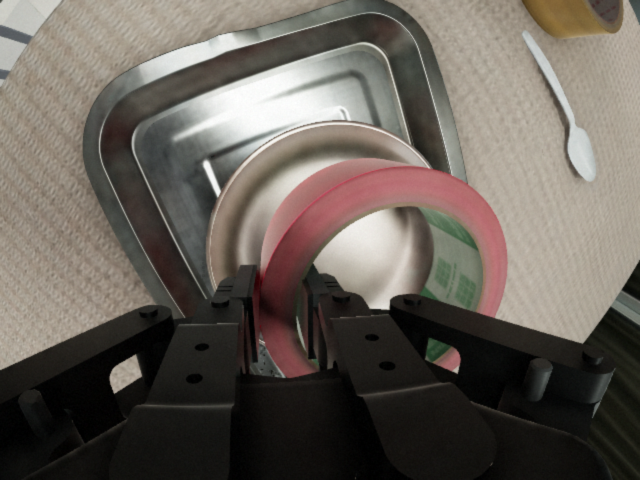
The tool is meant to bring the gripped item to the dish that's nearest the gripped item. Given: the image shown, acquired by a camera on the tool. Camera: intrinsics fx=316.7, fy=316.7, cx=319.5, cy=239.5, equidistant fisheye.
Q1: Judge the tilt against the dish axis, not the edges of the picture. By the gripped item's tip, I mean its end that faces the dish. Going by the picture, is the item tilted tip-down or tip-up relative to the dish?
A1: tip-down

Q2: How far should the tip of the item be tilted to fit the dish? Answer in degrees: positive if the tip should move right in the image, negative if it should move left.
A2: -4°

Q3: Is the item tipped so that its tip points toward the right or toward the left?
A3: Its tip points toward the right.

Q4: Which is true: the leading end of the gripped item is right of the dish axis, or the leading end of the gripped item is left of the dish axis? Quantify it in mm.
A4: 8.3 mm right

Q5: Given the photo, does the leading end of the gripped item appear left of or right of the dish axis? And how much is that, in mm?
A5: 8.3 mm right

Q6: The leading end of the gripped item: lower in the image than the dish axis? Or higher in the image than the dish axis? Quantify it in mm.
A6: 1.6 mm higher

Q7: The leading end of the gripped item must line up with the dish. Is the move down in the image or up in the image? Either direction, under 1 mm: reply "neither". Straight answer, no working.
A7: down
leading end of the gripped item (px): (366, 264)
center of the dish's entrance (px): (340, 255)
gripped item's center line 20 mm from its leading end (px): (379, 281)
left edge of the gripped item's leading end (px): (260, 271)
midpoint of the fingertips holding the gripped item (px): (278, 293)
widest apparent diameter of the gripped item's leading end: 202 px
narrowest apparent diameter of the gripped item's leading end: 181 px
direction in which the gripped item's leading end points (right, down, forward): [-0.16, -0.30, 0.94]
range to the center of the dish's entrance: 16.8 cm
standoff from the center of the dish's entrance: 16.8 mm
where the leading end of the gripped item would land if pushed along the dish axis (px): (355, 251)
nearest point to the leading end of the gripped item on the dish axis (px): (350, 268)
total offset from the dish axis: 8.4 mm
